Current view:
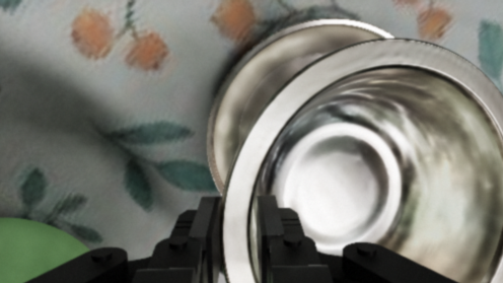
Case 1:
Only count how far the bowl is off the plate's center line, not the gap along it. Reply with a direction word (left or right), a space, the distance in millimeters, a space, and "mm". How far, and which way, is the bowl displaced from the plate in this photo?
left 10.1 mm
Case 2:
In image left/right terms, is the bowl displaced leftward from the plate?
Yes
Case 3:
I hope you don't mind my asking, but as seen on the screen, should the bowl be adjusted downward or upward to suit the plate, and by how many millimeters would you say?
Upward, 5.2 mm
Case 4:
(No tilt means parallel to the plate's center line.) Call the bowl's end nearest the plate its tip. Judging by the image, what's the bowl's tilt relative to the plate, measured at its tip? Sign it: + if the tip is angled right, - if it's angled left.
-8°
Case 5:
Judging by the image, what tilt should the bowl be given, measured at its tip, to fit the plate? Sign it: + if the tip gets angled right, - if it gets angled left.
8°
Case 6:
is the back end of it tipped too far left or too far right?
right
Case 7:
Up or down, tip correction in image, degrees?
Up 14°
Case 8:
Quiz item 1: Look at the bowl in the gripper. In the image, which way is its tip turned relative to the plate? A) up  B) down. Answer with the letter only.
B
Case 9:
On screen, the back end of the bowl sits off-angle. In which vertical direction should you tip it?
Down
